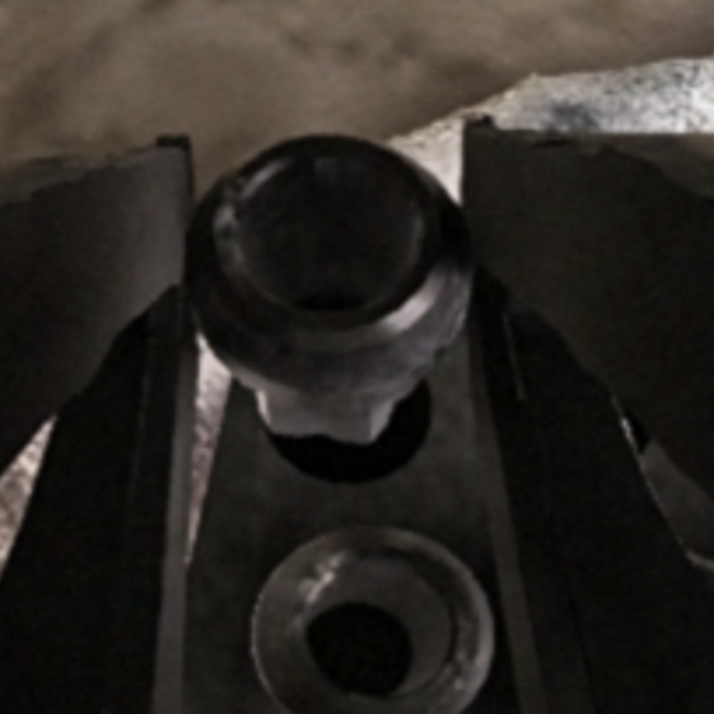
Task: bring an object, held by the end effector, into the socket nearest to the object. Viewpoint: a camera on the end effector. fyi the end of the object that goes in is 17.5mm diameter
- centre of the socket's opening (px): (346, 404)
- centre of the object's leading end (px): (330, 364)
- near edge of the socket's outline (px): (327, 482)
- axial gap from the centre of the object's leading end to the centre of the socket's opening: 18.9 mm
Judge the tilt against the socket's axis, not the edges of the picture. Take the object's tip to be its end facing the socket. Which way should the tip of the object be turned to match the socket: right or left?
Left
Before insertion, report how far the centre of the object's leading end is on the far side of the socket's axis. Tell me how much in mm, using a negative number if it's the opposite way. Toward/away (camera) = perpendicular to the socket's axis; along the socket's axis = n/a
-2.9
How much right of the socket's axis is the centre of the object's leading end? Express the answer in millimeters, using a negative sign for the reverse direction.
-2.5
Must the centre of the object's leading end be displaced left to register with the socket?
no
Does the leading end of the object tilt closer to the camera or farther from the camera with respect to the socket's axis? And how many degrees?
1.5° farther
